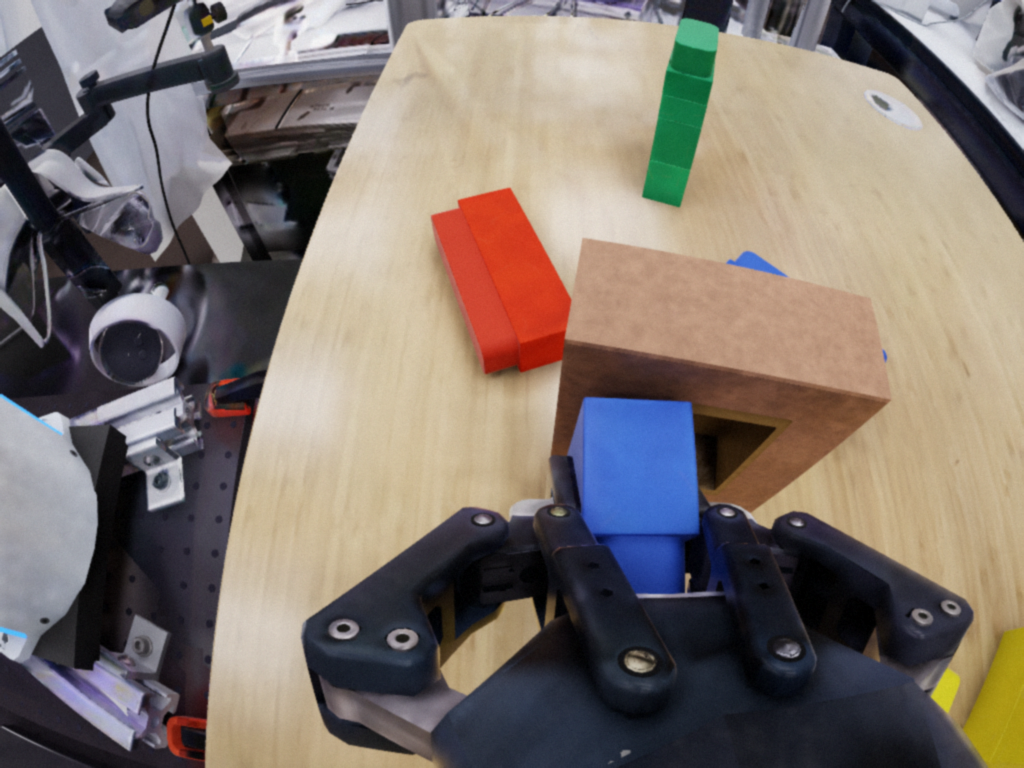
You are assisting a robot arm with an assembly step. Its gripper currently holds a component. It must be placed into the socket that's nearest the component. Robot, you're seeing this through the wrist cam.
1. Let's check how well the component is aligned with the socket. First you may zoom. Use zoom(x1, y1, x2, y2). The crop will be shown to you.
zoom(300, 188, 880, 768)
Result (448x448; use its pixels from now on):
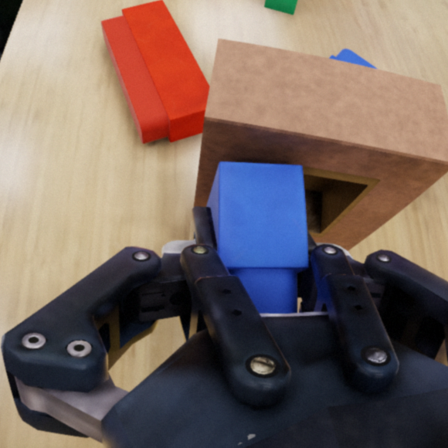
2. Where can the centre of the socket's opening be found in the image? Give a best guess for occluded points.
(310, 208)
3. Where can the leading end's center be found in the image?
(246, 192)
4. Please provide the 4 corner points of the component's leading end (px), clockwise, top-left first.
(219, 160), (303, 164), (265, 214), (204, 212)
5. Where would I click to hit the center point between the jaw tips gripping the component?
(244, 231)
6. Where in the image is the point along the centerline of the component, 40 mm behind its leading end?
(247, 285)
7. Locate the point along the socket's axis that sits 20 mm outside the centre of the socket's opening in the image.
(307, 248)
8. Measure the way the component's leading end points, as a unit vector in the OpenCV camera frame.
[0.06, -0.90, 0.43]
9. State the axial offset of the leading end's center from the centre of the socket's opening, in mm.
5 mm
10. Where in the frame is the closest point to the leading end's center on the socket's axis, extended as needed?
(310, 217)
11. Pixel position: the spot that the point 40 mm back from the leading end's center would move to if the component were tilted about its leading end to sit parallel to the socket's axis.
(233, 283)
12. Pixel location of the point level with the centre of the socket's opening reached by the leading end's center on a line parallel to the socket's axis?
(247, 183)
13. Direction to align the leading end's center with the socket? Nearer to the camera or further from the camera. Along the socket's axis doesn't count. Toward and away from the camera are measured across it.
Further
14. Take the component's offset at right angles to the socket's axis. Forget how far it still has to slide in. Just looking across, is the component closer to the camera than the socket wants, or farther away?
closer
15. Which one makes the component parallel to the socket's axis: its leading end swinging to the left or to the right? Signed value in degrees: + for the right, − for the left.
+7
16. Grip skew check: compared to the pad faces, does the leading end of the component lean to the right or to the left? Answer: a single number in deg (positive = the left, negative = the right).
0
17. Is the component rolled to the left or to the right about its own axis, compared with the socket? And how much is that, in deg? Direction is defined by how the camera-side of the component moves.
Right, 1°
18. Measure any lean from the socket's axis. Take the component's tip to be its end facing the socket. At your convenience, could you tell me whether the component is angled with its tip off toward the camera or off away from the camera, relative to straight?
Toward
